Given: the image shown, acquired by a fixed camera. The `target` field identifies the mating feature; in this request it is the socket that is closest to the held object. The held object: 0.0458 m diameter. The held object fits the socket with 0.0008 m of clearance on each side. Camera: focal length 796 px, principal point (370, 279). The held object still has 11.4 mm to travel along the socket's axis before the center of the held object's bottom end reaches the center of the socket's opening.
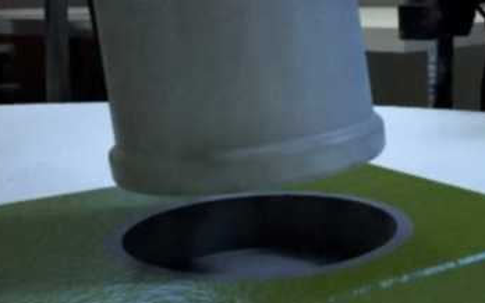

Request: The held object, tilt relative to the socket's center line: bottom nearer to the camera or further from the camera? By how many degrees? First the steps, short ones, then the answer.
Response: If it were straight, the held object would be seen about 78° from end-on
It's seen about 79° from end-on
Its rear end leans 79 - 78 = 1° further from the camera, so its bottom points nearer to the camera
Final answer: 1 deg nearer
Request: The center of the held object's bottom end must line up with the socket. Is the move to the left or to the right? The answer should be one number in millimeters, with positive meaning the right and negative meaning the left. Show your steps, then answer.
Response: Bottom at (252, 163), socket at (262, 228)
Gap along the axis ≈ 11.4 mm
Pushed straight in, it lands at (257, 227)
Its miss has a component of 5.0 px to the left
Scale that way ≈ 5.77 px/mm
Offset = 5.0 / 5.77 = 0.9 mm
Final answer: +0.9
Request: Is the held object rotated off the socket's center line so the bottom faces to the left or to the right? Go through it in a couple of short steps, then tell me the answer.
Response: Bottom at (252, 163)
20 mm back along its center line: (233, 41)
If it were straight, that would be at (243, 40)
The difference has a component of 9.8 px to the left
At about 6.26 px/mm, that's 9.8 / 6.26 = 1.6 mm
Its rear end leans asin(1.6 / 20) = 5° that way, so its bottom points to the right
Final answer: right
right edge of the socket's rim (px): (395, 220)
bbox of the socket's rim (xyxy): [121, 194, 396, 274]
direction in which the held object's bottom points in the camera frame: [0.10, 0.93, 0.34]
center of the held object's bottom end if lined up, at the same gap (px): (257, 163)
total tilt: 5 deg
